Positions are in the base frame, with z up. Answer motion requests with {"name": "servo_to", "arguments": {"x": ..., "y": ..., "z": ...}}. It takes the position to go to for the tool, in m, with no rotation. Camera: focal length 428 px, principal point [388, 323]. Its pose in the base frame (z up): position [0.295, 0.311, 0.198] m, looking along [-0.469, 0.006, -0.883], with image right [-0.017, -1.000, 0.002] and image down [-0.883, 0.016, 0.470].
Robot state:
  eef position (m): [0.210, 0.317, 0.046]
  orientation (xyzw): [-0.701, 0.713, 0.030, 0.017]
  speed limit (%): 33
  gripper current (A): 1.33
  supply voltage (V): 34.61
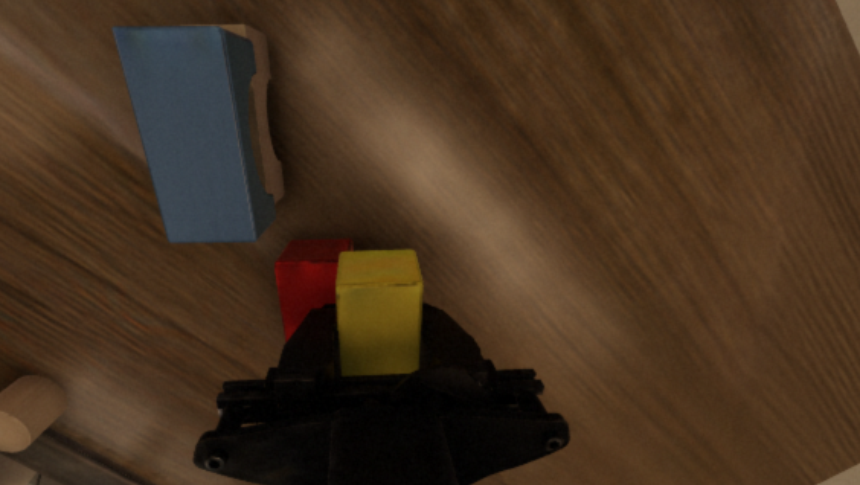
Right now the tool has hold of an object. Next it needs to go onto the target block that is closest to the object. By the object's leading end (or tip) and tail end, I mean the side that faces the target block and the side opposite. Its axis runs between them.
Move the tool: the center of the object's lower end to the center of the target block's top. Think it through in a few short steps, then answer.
Now at [0.210, 0.317, 0.046]
Move by [-0.008, 0.027, -0.007]
x: 0.210 - 0.008 = 0.202
y: 0.317 + 0.027 = 0.344
z: 0.046 - 0.007 = 0.039
Final answer: {"name": "servo_to", "arguments": {"x": 0.202, "y": 0.344, "z": 0.039}}

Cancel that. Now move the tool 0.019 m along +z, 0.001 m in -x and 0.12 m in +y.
{"name": "servo_to", "arguments": {"x": 0.209, "y": 0.437, "z": 0.065}}
